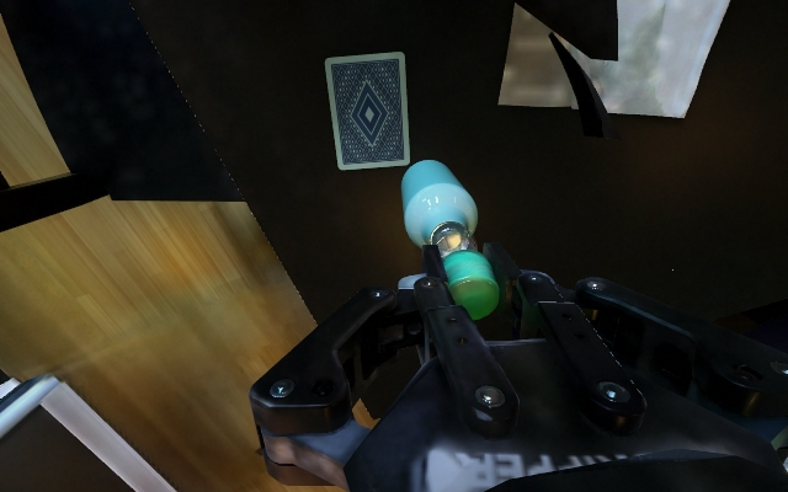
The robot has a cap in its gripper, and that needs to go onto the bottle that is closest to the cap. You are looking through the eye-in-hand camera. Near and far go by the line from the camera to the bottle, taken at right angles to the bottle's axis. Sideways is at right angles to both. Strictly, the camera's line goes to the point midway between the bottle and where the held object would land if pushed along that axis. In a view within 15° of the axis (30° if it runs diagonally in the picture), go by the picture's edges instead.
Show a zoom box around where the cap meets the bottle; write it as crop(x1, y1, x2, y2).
crop(390, 190, 520, 320)
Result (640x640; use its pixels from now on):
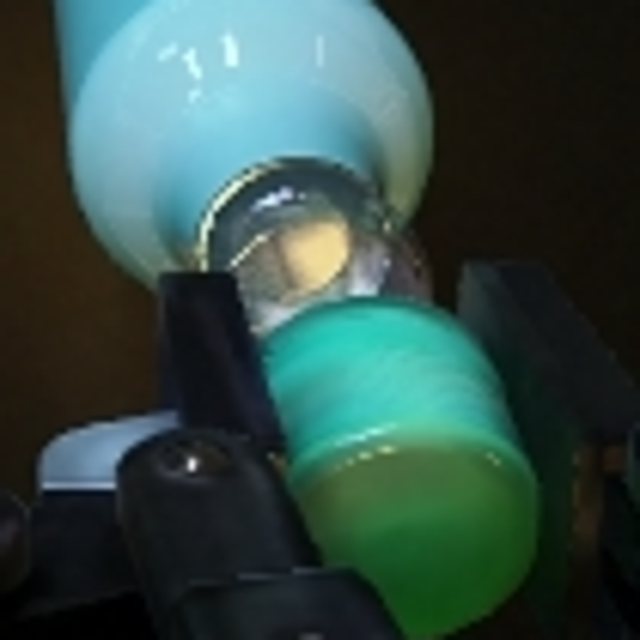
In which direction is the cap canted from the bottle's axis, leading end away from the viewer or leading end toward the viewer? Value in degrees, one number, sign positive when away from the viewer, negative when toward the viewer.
-7
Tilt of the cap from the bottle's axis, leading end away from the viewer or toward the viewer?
toward
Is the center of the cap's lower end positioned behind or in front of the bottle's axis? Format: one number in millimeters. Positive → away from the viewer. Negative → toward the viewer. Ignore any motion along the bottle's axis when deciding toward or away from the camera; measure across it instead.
1.8
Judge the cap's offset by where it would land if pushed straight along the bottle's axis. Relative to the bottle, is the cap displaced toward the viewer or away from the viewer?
Away from the viewer
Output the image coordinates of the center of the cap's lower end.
[358, 407]
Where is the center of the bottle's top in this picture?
[343, 372]
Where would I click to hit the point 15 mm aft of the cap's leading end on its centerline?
[390, 505]
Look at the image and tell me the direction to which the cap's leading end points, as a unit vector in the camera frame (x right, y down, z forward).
[-0.02, -0.51, 0.86]
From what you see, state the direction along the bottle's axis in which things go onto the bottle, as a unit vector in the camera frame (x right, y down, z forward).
[-0.01, -0.39, 0.92]
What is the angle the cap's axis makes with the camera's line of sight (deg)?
37
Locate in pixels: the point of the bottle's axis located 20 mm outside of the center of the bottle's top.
[384, 475]
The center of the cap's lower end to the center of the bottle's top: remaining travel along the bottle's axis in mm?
4.1 mm
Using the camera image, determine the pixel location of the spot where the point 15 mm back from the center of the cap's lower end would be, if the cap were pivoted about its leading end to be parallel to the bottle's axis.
[391, 486]
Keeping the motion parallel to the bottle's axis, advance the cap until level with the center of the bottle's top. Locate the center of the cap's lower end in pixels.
[350, 387]
